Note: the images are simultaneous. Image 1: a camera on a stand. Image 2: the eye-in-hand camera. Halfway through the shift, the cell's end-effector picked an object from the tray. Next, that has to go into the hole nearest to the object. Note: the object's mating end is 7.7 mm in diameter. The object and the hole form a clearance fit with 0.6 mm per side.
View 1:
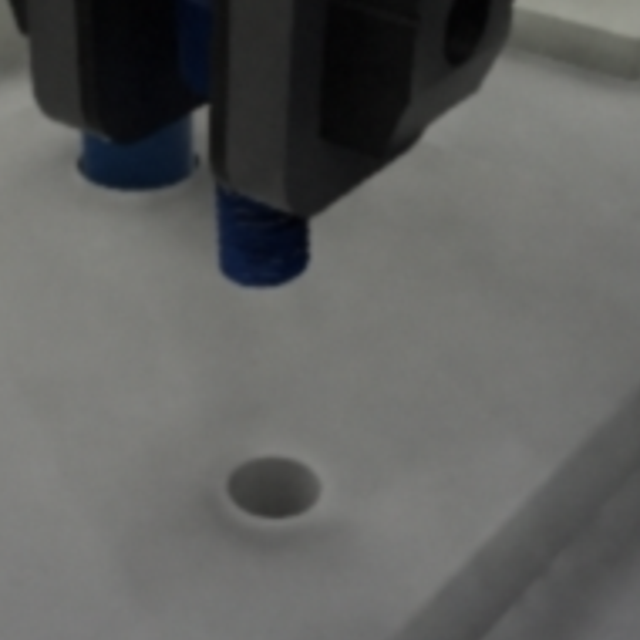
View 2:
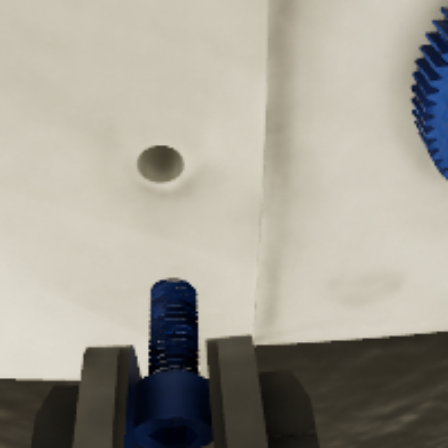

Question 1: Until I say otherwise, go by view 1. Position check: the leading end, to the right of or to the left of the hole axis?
left

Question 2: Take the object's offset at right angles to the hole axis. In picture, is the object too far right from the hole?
No

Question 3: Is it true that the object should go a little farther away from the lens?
Yes

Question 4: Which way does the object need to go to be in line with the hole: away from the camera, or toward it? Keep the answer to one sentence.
It needs to go away from the camera.

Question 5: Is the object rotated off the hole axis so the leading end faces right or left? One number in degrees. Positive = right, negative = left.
2
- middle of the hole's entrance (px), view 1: x=274, y=485
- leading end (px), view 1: x=264, y=264
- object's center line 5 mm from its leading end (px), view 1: x=262, y=215
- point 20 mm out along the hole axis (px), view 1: x=277, y=316
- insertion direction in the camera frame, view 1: [0.00, 0.87, 0.49]
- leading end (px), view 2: x=173, y=291
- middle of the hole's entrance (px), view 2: x=160, y=165
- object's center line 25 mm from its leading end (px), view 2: x=174, y=427
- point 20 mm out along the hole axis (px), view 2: x=158, y=234
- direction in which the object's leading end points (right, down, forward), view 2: [0.00, -0.68, 0.73]
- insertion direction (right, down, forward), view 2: [0.01, -0.63, 0.78]
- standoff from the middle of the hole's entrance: 29 mm
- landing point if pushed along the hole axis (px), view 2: x=173, y=184
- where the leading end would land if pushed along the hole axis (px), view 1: x=261, y=522

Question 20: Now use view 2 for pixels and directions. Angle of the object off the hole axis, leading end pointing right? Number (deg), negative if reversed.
0
